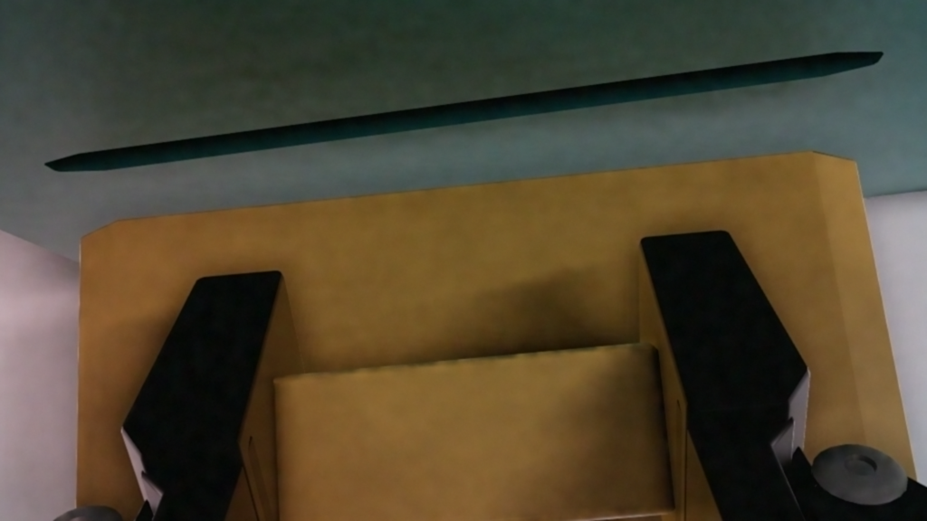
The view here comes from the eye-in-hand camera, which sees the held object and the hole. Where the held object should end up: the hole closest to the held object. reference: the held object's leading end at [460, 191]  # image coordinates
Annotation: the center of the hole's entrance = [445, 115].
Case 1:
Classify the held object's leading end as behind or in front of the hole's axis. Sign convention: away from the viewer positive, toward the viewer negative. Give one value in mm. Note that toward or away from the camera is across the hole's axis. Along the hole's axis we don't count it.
7.7

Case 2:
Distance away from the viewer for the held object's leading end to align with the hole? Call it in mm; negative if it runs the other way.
-7.7

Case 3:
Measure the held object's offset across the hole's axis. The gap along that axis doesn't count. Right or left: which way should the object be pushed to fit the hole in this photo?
It should be pushed to the left.

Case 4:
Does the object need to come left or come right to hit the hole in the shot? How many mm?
Left, 0.7 mm

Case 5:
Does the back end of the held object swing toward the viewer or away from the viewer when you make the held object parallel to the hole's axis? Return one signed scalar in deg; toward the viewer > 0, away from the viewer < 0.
-1

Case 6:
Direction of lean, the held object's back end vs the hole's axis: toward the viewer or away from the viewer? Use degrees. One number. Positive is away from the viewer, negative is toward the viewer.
-1

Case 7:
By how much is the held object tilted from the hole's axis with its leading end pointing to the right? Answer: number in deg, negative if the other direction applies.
0

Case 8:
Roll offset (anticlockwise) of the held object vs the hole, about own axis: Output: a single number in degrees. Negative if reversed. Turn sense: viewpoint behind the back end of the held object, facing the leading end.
-4

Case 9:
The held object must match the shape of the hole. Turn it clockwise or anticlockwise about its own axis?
anticlockwise
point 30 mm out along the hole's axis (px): [476, 474]
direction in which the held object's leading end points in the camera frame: [-0.08, -0.97, 0.25]
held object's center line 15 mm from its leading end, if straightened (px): [474, 353]
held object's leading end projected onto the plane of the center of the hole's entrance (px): [456, 146]
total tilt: 1 deg
